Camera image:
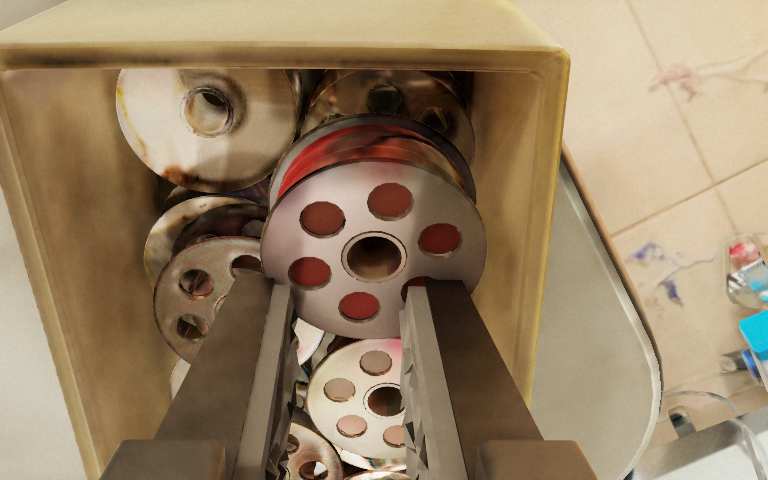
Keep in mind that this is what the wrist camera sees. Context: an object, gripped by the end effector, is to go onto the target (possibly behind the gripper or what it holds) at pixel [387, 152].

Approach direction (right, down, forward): [0.00, -0.51, 0.86]
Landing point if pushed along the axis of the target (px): (373,148)
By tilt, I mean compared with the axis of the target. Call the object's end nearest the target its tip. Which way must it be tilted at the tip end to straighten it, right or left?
right
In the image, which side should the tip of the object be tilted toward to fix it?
Right
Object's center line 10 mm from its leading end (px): (374,252)
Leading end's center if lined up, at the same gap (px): (388,209)
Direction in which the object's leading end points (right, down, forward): [-0.03, -0.60, 0.80]
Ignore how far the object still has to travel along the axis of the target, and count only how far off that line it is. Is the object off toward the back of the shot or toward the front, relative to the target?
Toward the front
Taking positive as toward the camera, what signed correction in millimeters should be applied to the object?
-0.7 mm
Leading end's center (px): (372,204)
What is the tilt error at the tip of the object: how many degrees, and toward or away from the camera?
6° toward the camera
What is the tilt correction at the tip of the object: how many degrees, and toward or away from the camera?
6° away from the camera
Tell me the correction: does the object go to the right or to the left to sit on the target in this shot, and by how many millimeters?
To the right, 2.0 millimeters
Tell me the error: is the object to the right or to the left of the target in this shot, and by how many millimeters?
To the left, 2.0 millimeters
